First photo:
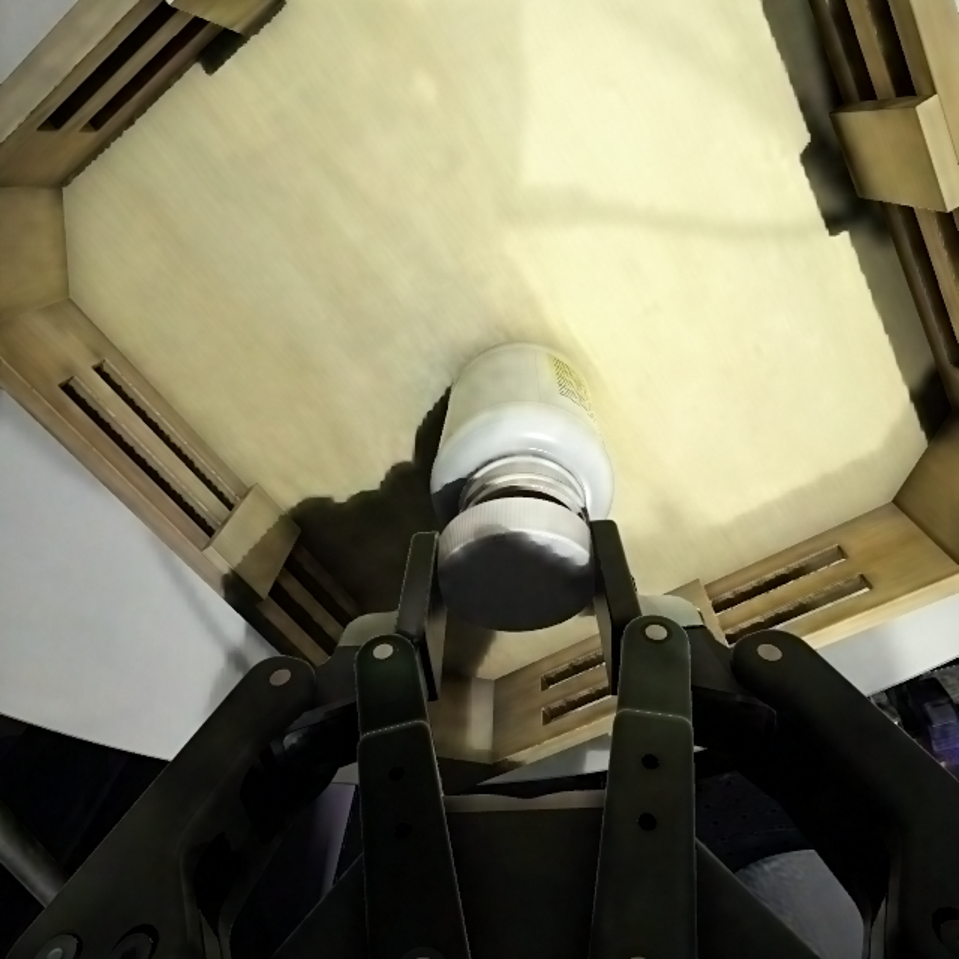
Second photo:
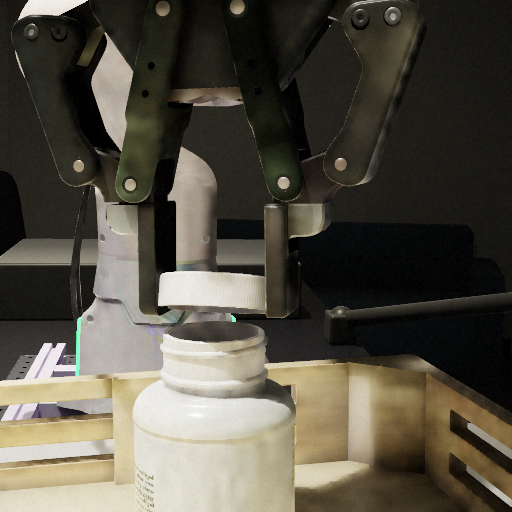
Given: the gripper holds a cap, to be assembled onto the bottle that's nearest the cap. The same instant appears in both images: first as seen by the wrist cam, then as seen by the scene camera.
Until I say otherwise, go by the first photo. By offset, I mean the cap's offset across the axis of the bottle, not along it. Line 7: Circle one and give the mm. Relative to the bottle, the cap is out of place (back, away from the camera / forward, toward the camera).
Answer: Forward, toward the camera, 1.9 mm

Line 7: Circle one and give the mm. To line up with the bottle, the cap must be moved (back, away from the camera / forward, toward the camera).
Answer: Back, away from the camera, 1.9 mm

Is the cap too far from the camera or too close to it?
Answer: Too close to the camera, by 1.9 mm.

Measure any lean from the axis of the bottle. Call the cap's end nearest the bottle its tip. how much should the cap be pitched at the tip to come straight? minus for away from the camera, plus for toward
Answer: -15°

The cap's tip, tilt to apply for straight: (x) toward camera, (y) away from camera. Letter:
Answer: y

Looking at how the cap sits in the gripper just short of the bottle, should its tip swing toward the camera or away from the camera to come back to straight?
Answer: Its tip should swing 15° away from the camera.

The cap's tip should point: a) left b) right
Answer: b

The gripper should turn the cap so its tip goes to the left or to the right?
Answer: So the tip goes to the right.

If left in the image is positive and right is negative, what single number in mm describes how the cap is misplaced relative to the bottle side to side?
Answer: +2.1 mm
